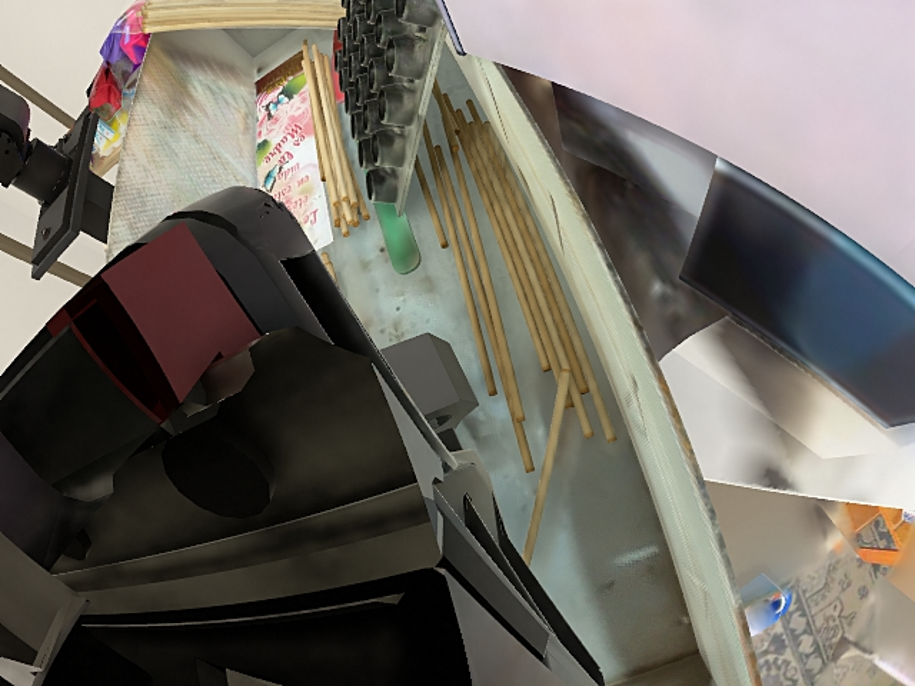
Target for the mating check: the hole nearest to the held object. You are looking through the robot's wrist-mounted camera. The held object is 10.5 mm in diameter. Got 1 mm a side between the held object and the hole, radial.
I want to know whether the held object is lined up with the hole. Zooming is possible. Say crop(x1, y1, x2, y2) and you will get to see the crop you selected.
crop(350, 360, 500, 510)
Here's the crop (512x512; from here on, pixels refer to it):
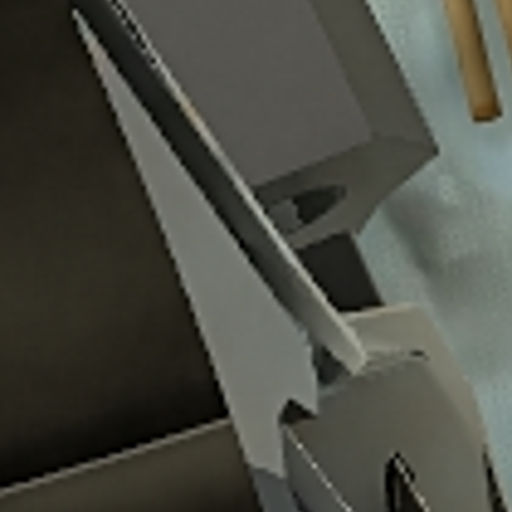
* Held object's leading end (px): x=296, y=255
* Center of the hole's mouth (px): x=279, y=220
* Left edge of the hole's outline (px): x=217, y=247
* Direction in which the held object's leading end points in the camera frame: [-0.42, -0.88, 0.23]
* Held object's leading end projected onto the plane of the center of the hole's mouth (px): x=270, y=197

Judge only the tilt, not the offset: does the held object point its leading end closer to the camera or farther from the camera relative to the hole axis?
Closer

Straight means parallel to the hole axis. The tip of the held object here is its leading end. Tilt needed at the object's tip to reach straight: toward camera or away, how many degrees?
Away, 8°

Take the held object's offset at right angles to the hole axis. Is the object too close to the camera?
Yes.

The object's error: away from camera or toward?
Toward the camera.

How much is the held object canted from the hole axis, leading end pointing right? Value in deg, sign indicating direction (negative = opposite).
0

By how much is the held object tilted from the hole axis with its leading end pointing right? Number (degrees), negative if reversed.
0
